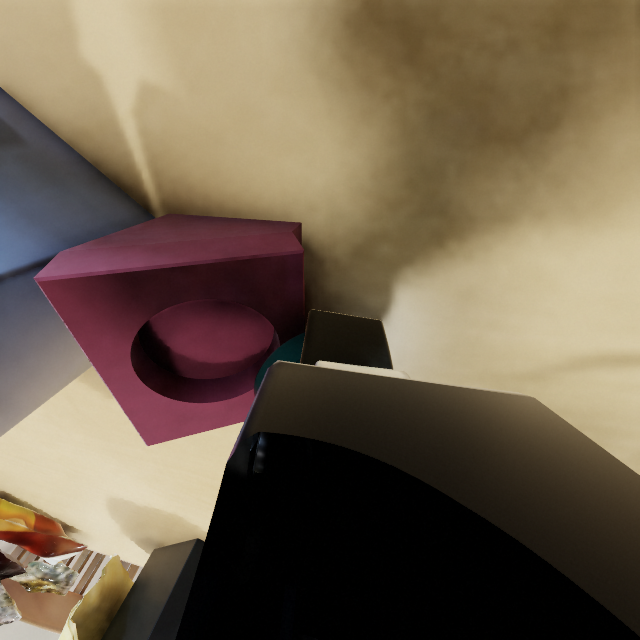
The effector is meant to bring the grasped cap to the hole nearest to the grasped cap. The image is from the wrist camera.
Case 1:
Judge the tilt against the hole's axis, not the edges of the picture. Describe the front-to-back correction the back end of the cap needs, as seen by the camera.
Leaning toward the camera
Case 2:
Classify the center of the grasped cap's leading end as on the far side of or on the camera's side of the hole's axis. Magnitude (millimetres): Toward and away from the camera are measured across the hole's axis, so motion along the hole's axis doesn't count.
11 mm to the far side
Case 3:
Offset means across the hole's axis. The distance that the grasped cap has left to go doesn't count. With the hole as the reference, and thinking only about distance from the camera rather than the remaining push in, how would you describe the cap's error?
Further from the camera than the target
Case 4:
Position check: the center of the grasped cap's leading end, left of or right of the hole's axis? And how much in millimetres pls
29 mm right
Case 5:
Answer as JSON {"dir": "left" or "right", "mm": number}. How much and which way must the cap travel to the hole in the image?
{"dir": "left", "mm": 29}
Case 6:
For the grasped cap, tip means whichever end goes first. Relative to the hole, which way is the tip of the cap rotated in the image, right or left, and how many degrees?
Left, 8 degrees
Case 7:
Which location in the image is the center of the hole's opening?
(212, 357)
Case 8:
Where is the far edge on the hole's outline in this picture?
(227, 399)
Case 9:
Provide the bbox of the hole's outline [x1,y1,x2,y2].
[130, 299, 279, 402]
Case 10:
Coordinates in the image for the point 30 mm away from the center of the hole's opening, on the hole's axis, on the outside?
(213, 448)
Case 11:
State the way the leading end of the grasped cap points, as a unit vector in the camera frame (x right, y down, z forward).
[-0.43, -0.58, 0.69]
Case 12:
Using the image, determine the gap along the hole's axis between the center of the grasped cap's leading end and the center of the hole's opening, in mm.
6
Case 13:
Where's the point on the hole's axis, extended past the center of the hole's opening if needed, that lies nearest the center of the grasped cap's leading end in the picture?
(212, 371)
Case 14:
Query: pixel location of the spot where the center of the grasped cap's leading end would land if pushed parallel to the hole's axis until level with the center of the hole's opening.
(305, 360)
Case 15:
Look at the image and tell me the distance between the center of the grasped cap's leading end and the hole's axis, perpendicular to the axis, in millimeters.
31
